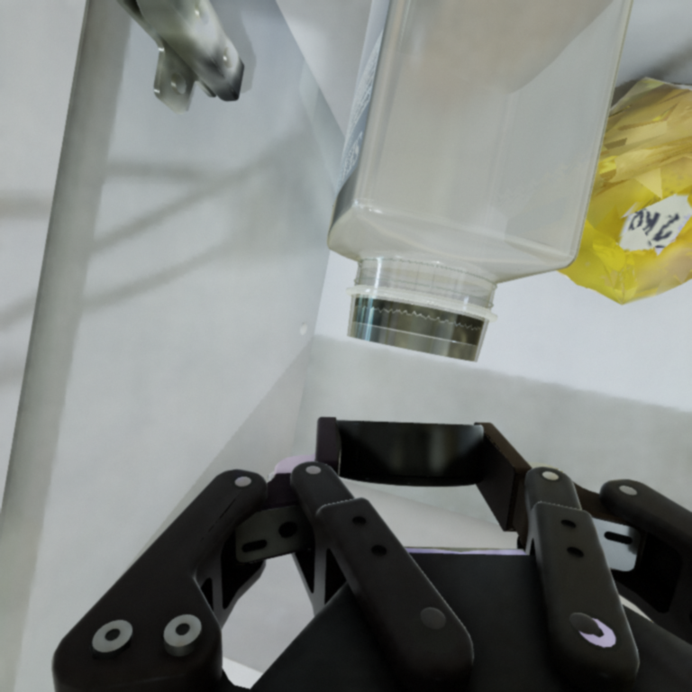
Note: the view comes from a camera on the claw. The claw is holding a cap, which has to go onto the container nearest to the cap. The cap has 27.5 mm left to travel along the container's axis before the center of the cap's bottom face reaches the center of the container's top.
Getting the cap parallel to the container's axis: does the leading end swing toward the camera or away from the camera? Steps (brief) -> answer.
Leading end at (406, 422)
10 mm back along its center line: (406, 449)
If it were straight, that would be at (401, 448)
The difference has a component of 1.2 px toward the camera
At about 0.67 px/mm, that's 1.2 / 0.67 = 1.8 mm
Its rear end leans asin(1.8 / 10) = 10° that way, so its leading end points away from the camera
=> Toward

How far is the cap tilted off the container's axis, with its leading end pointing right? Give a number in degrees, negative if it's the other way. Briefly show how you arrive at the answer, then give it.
Leading end at (406, 422)
10 mm back along its center line: (406, 449)
If it were straight, that would be at (401, 448)
The difference has a component of 5.1 px right
At about 2.72 px/mm, that's 5.1 / 2.72 = 1.9 mm
Its rear end leans asin(1.9 / 10) = 11° that way, so its leading end points left
=> -11

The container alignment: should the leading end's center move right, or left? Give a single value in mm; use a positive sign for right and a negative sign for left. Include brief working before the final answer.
Leading end at (406, 422), container at (410, 348)
Gap along the axis ≈ 27.5 mm
Pushed straight on, it lands at (421, 350)
Its miss has a component of 10.8 px right
Scale that way ≈ 2.72 px/mm
Offset = 10.8 / 2.72 = 4.0 mm
=> -4.0
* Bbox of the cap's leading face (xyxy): [334, 419, 483, 425]
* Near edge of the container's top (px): (409, 349)
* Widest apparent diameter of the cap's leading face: 149 px
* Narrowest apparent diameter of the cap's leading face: 2 px
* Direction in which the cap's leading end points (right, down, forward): [0.04, -0.98, 0.17]
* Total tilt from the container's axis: 15°
